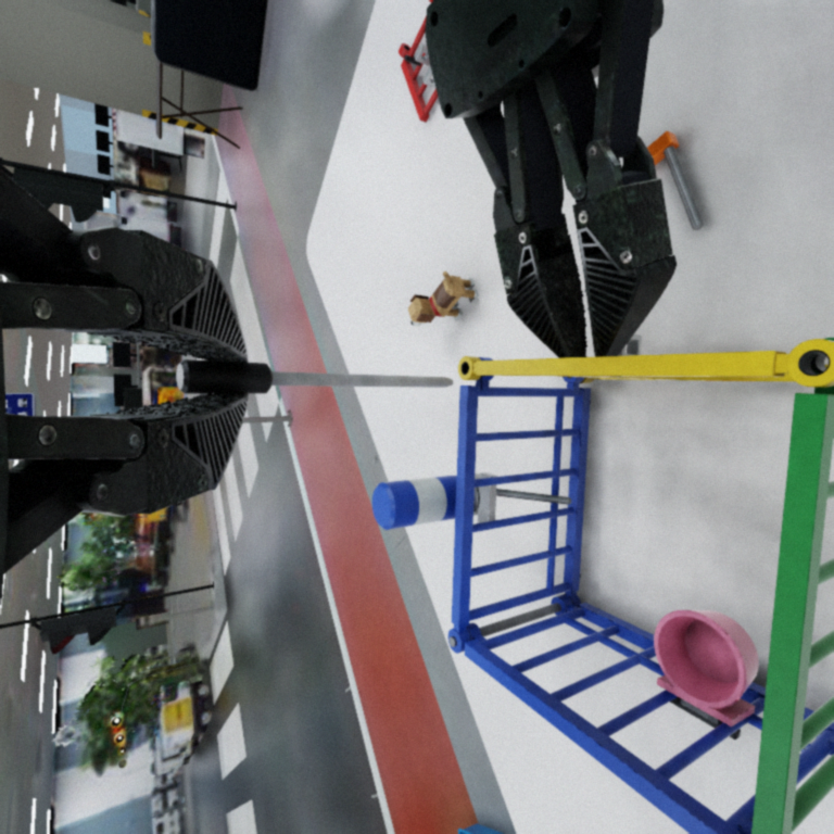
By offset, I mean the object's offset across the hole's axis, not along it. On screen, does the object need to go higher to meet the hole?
Yes
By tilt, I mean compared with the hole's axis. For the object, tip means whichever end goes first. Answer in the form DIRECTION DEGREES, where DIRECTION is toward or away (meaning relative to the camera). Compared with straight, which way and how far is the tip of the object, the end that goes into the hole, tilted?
away 9
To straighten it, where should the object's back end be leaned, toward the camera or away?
It should be leaned away from the camera.
